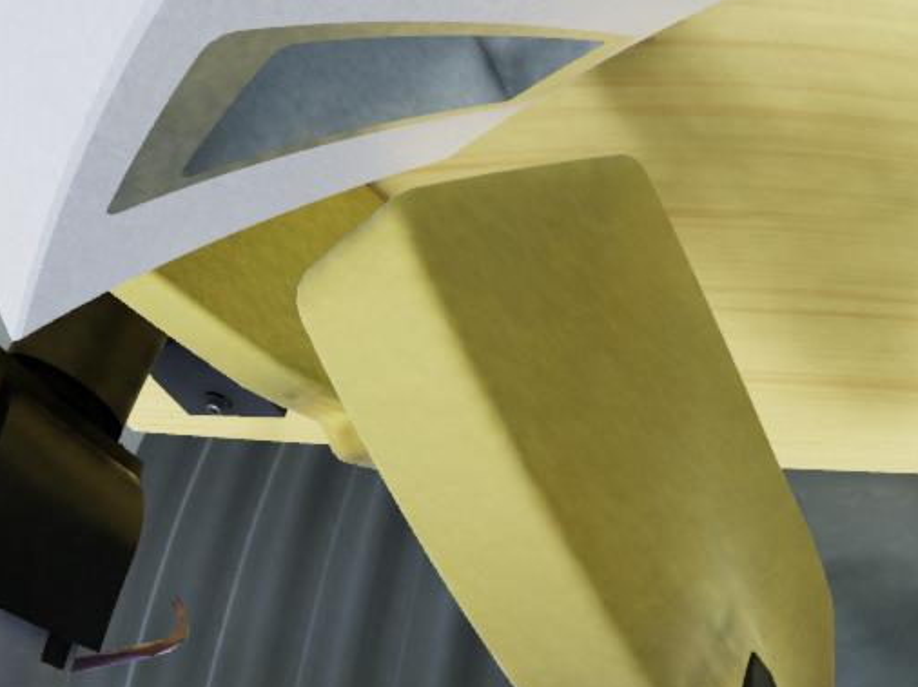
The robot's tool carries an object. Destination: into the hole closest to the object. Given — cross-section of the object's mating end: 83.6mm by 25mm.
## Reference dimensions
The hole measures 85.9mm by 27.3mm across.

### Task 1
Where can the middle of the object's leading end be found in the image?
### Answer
(495, 193)
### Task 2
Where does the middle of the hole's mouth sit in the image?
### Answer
(437, 81)
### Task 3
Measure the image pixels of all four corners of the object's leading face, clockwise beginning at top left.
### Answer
(291, 275), (394, 187), (633, 150), (547, 197)
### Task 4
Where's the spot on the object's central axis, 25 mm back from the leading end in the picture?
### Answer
(557, 316)
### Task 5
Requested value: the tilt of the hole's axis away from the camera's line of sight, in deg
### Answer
74
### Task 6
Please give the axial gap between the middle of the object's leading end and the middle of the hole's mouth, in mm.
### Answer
20.6
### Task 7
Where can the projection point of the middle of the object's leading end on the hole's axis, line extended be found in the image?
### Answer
(492, 188)
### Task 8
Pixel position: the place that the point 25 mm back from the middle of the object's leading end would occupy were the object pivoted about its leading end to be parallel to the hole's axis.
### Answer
(559, 314)
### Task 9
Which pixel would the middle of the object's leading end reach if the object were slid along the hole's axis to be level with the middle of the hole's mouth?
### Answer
(445, 96)
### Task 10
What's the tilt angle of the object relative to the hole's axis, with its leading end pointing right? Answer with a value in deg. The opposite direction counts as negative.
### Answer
1
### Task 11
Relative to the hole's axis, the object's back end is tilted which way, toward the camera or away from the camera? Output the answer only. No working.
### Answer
toward
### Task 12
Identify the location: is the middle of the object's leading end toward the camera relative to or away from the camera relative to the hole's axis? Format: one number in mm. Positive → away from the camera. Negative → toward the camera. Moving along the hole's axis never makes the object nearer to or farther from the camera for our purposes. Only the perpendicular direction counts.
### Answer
11.4
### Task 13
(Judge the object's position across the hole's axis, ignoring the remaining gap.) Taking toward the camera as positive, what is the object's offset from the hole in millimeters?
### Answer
-11.4 mm
